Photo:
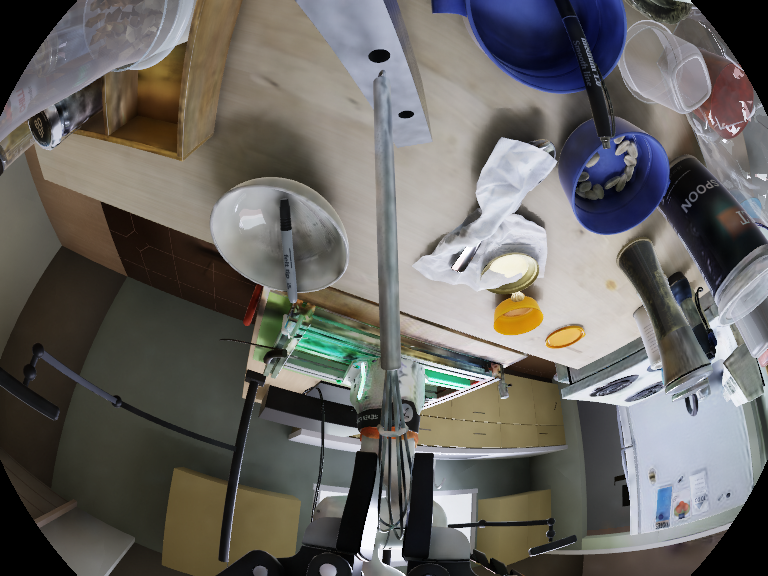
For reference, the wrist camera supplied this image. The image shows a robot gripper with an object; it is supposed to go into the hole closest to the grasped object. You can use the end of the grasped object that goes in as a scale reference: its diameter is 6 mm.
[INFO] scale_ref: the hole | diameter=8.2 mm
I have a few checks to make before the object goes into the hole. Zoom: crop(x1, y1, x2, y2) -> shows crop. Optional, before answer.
crop(330, 40, 440, 150)
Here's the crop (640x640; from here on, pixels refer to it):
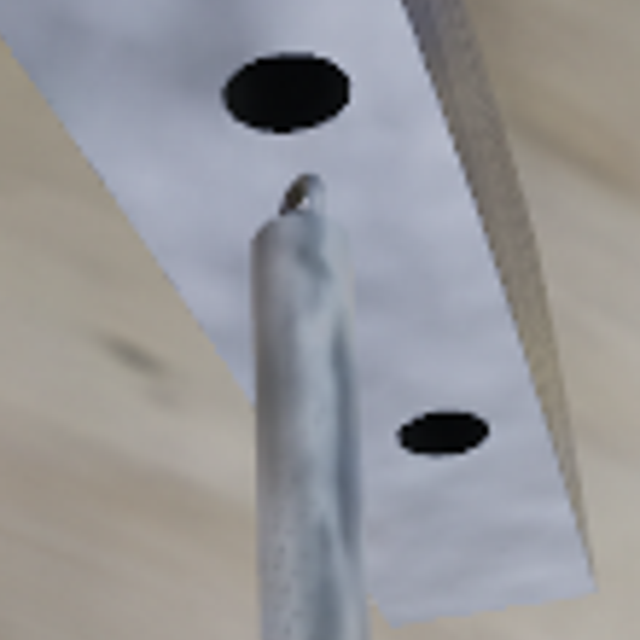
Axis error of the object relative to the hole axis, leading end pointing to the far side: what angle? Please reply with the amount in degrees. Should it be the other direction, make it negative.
1.7
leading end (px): (298, 182)
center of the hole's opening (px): (287, 94)
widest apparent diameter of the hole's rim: 129 px
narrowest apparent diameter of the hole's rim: 79 px
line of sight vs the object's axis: 47.9°
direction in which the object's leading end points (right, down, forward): [-0.03, -1.00, -0.01]
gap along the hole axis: 8 mm
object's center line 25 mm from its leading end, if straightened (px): (336, 509)
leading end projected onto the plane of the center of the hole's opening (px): (287, 92)
